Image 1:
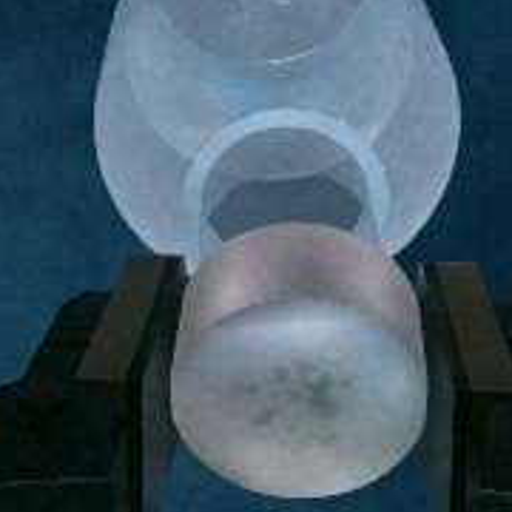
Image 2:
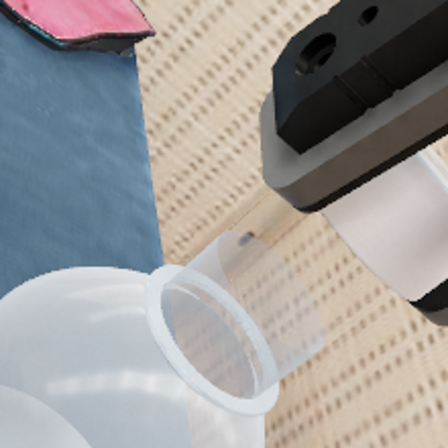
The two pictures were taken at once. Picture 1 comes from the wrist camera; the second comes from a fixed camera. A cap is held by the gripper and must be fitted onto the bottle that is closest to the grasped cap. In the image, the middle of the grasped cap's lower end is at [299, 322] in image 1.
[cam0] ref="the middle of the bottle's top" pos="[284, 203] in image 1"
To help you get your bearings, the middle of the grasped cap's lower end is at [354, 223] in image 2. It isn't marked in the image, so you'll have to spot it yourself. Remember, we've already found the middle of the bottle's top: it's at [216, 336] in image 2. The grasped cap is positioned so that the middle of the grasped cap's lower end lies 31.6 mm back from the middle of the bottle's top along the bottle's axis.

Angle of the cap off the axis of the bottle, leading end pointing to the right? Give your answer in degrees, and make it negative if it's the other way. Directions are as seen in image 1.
4

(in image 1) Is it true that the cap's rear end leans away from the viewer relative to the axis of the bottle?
Yes

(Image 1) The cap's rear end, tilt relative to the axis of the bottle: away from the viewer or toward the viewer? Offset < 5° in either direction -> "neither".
neither

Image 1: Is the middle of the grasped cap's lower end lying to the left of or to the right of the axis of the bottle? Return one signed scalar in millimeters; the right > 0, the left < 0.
0

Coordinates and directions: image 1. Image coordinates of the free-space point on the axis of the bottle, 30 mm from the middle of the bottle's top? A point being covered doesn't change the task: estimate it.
[296, 319]

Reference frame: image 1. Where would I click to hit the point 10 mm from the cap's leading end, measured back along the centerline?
[298, 375]

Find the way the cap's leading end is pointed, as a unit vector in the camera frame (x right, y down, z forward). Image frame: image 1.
[0.05, -0.43, 0.90]

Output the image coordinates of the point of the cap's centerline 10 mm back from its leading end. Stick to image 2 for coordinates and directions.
[406, 181]

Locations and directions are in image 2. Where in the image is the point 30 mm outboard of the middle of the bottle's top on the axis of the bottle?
[347, 228]

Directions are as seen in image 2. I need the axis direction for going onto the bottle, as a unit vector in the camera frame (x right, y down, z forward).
[-0.66, 0.59, 0.46]

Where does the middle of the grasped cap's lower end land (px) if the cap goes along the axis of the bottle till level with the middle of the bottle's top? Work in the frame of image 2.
[215, 337]

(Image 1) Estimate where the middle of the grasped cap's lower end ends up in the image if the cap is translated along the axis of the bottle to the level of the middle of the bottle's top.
[286, 199]

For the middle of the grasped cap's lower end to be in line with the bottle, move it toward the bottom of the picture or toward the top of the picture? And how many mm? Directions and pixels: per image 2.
0 mm
